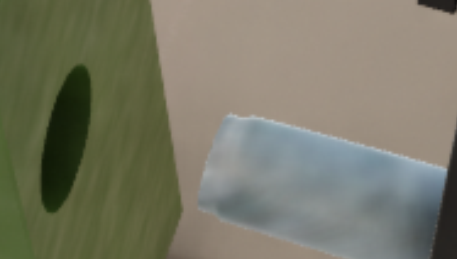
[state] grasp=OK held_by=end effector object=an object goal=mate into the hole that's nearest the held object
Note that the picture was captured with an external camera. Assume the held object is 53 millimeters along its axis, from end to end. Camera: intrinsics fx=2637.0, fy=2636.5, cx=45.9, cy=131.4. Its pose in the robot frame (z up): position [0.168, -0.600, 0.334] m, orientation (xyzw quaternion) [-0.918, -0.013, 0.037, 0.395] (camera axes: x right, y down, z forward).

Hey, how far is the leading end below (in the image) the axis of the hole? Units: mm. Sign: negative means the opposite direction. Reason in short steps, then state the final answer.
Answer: Leading end at (210, 161), hole at (66, 138)
Gap along the axis ≈ 21.6 mm
Pushed straight in, it lands at (65, 131)
Its miss has a component of 7.0 px toward the top of the picture
Scale that way ≈ 7.01 px/mm
Offset = 7.0 / 7.01 = 1.0 mm
Final answer: -1.0

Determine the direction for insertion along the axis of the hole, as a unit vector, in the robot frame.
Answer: [-0.96, 0.29, 0.00]

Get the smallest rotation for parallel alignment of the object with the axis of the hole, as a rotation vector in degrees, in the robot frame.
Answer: [-2, -6, 0]

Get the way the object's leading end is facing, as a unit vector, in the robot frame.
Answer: [-0.95, 0.29, 0.11]

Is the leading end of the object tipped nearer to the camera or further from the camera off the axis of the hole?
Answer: nearer

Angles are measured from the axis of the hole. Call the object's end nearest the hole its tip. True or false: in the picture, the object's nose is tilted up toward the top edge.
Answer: True

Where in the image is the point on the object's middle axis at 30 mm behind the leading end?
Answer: (418, 220)

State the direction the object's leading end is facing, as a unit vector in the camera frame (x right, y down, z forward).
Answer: [-0.94, -0.27, 0.21]

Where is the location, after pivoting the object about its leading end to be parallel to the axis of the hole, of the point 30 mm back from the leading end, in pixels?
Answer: (420, 203)

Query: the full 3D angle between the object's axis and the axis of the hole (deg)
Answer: 6°
